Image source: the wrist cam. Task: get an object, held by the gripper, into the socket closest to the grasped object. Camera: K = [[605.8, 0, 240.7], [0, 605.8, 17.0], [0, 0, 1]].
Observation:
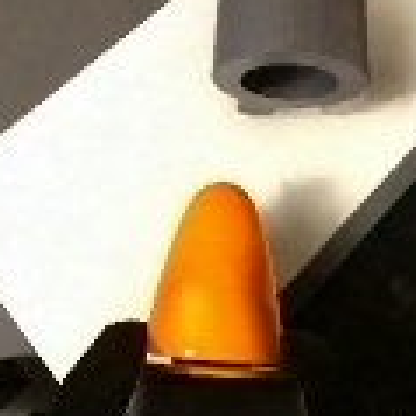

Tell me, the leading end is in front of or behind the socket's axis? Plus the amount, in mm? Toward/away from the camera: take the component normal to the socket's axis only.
Unclear from this view: probably between 6.0 mm in front and 8.0 mm behind. I'd look again from closer, or from another side.
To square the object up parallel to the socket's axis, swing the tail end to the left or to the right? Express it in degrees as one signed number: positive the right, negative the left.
0
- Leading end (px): [224, 182]
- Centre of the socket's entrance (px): [289, 83]
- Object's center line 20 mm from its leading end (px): [219, 253]
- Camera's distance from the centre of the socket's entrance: 20.1 cm
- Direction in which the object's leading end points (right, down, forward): [0.06, -0.89, 0.45]
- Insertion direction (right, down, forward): [0.05, -0.89, 0.45]
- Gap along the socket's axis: 33.7 mm
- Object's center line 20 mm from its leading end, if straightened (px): [219, 253]
